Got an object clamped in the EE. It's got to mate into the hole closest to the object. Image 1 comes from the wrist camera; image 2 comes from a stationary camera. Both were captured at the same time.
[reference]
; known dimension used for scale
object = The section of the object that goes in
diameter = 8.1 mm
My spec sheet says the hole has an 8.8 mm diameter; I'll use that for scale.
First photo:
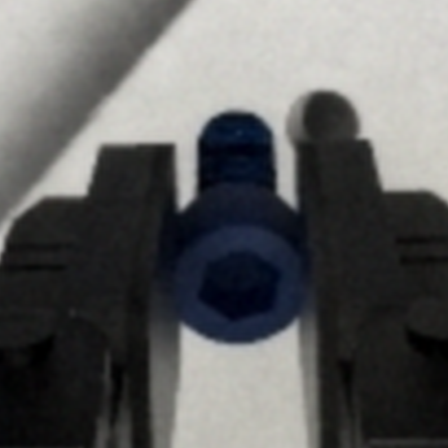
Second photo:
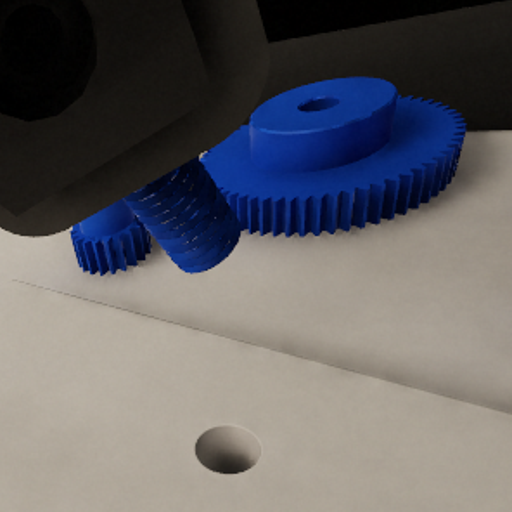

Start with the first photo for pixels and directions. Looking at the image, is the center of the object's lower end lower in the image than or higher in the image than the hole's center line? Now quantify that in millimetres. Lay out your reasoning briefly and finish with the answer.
Leading end at [235, 143], hole at [321, 125]
Gap along the axis ≈ 32.8 mm
Pushed straight in, it lands at [286, 122]
Its miss has a component of 2.8 px toward the top of the picture
Scale that way ≈ 8.07 px/mm
Offset = 2.8 / 8.07 = 0.3 mm
Answer: Higher, 0.3 mm
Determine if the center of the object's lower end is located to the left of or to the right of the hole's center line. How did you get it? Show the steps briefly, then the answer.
Leading end at [235, 143], hole at [321, 125]
Gap along the axis ≈ 32.8 mm
Pushed straight in, it lands at [286, 122]
Its miss has a component of 34.6 px to the left
Scale that way ≈ 8.0 px/mm
Offset = 34.6 / 8.0 = 4.3 mm
Answer: Left
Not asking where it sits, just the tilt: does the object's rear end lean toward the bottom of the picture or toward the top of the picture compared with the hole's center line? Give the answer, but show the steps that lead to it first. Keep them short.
Leading end at [235, 143]
20 mm back along its center line: [237, 240]
If it were straight, that would be at [194, 160]
The difference has a component of 81.8 px toward the bottom of the picture
At about 10.73 px/mm, that's 81.8 / 10.73 = 7.6 mm
Its rear end leans asin(7.6 / 20) = 22° that way, so its leading end points toward the top of the picture
Answer: Down
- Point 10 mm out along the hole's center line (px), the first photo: [309, 131]
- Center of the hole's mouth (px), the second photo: [227, 448]
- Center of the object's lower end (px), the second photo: [206, 243]
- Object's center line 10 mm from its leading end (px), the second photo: [165, 186]
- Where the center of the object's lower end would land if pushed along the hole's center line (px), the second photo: [223, 426]
